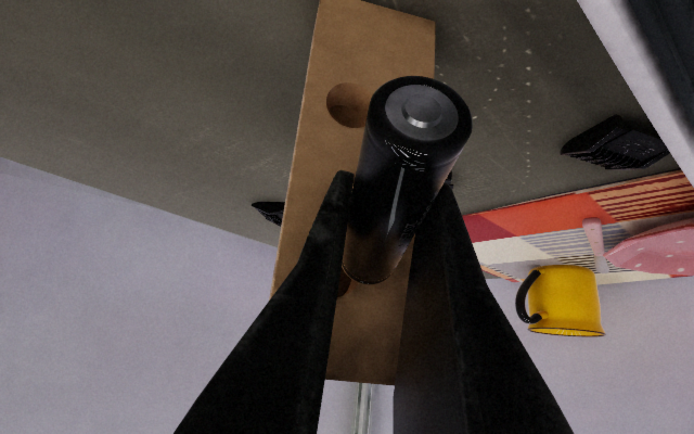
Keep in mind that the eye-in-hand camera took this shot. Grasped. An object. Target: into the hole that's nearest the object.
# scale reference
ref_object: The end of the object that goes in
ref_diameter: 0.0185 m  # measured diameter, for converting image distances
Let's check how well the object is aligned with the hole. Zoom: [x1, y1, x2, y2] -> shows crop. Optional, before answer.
[230, 120, 510, 400]
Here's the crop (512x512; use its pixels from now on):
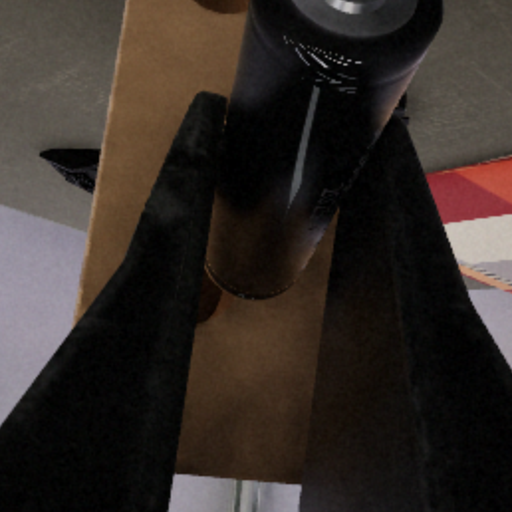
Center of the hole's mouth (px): (189, 266)
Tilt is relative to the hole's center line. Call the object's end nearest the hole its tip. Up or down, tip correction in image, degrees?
Up 10°
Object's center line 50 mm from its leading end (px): (313, 90)
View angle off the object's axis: 23°
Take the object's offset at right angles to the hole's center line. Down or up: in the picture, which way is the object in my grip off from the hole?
up
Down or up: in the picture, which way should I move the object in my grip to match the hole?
down
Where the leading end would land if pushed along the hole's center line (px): (245, 258)
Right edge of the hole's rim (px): (243, 269)
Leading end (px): (252, 253)
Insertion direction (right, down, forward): [-0.23, 0.31, 0.92]
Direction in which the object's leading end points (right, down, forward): [-0.09, 0.47, 0.88]
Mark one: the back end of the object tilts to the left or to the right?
left
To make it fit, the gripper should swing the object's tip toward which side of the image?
Left
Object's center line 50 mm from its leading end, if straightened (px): (378, 161)
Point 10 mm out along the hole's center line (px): (201, 255)
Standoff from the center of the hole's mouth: 4.9 mm
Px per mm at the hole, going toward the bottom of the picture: 5.5
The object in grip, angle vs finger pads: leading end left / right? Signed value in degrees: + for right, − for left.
0
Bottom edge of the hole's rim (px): (189, 323)
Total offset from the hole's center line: 10.5 mm
